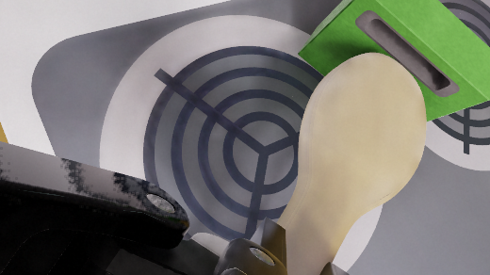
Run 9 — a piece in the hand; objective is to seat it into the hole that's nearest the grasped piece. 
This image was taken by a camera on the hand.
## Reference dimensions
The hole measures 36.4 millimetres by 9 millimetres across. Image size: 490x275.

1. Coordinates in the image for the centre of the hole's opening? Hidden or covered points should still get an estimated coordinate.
(407,55)
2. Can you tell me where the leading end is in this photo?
(399,66)
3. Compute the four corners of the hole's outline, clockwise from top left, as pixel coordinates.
(361,28), (376,16), (453,83), (435,91)
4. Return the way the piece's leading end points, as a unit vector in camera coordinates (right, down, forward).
[0.51, -0.77, 0.40]
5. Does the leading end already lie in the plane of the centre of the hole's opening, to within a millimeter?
yes
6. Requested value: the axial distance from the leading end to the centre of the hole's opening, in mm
0.6 mm
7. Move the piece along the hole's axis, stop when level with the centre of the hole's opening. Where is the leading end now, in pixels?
(399,65)
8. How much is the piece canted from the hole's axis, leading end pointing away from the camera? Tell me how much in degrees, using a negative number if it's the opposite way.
-1.4
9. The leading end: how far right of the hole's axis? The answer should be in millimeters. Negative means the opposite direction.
-0.5
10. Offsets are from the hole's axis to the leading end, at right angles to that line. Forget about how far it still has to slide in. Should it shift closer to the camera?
Yes
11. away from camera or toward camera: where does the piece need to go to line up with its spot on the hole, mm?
toward camera, 6.6 mm
